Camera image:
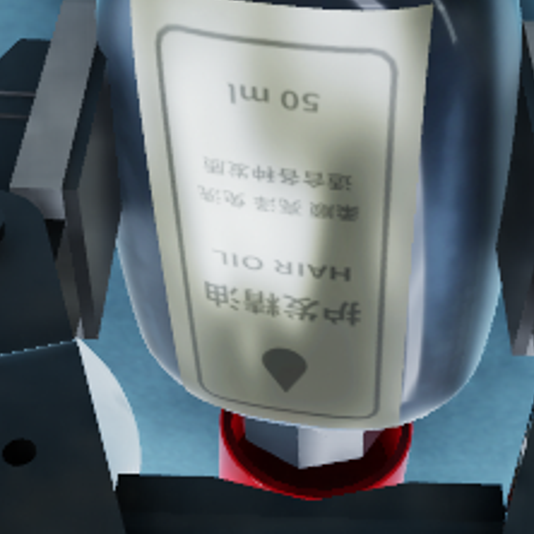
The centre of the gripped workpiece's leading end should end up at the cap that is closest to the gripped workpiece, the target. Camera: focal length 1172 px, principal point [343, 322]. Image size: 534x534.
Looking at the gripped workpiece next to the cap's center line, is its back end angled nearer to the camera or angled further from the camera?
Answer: nearer
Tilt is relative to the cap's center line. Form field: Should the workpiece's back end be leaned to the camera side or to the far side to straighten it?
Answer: The back end should be leaned 2° to the far side.
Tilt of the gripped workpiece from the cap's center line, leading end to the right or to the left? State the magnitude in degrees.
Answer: right, 4°
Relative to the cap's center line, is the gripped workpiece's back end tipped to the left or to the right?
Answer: left
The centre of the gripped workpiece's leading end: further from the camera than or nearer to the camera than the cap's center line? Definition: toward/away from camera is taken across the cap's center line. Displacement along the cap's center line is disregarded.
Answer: further
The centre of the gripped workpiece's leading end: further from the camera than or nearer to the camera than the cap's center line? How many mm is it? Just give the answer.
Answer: further, 1.8 mm
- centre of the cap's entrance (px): [316, 419]
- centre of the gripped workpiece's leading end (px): [315, 401]
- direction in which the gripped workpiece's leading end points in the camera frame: [-0.01, 0.65, 0.76]
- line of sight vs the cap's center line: 38°
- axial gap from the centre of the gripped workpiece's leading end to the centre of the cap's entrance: 2.2 mm
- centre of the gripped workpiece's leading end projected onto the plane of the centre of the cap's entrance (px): [314, 410]
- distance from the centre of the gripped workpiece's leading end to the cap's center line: 1.9 mm
